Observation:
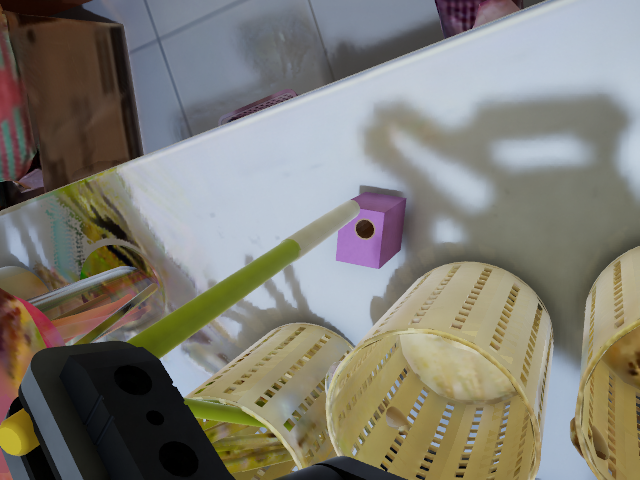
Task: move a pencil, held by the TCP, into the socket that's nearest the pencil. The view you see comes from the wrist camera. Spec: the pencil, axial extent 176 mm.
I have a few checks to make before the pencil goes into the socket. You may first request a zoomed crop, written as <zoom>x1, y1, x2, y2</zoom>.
<zoom>260, 110, 430, 280</zoom>
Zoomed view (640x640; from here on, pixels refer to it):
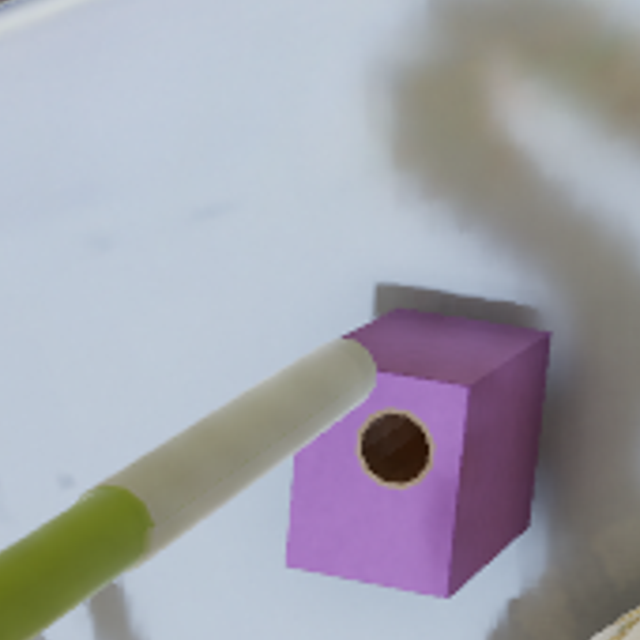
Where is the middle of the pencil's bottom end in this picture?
[348, 368]
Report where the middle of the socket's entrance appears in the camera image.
[395, 448]
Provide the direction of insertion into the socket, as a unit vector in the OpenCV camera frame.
[0.38, -0.23, 0.89]
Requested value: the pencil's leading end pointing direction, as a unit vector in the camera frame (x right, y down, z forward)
[0.36, -0.26, 0.90]
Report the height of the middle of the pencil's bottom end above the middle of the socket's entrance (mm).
47 mm
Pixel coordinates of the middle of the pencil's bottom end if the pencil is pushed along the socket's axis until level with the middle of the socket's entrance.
[478, 296]
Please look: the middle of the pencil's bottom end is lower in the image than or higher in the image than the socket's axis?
Higher
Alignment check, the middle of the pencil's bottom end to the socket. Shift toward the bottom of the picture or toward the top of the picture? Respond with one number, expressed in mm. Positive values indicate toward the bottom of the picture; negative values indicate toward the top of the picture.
20
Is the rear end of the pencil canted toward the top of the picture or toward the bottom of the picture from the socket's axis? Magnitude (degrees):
Down, 1.3°
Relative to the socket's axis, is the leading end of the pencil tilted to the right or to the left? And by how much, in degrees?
Left, 1.6°
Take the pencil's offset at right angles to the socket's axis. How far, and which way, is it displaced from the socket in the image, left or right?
10 mm right
